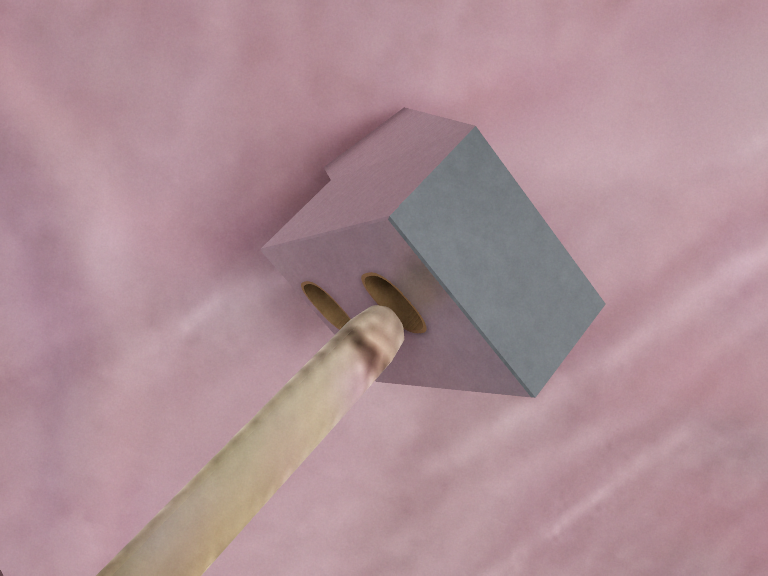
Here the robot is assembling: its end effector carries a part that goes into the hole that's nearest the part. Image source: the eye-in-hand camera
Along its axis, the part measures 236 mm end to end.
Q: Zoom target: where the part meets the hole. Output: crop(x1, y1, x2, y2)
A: crop(210, 200, 510, 500)
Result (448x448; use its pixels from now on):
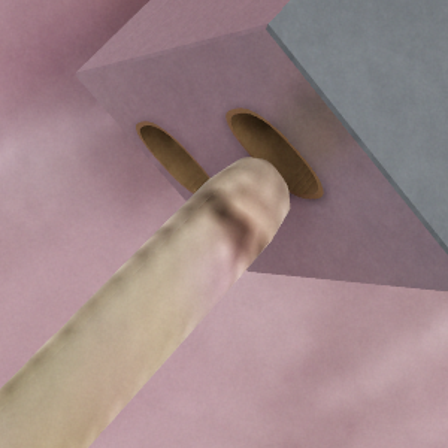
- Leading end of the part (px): (270, 178)
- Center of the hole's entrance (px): (274, 154)
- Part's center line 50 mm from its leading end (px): (81, 378)
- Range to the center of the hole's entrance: 21.0 cm
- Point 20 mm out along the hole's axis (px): (198, 238)
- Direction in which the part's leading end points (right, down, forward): [0.56, -0.57, 0.61]
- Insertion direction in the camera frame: [0.62, -0.68, 0.39]
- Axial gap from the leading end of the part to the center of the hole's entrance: 2 mm
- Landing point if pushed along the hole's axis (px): (278, 168)

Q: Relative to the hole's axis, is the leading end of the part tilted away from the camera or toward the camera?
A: Away

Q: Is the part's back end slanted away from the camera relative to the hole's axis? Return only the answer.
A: No

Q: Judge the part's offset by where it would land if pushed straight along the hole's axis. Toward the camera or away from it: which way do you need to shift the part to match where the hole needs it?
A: Toward

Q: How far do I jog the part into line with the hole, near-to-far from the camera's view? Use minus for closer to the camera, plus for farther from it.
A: -3 mm
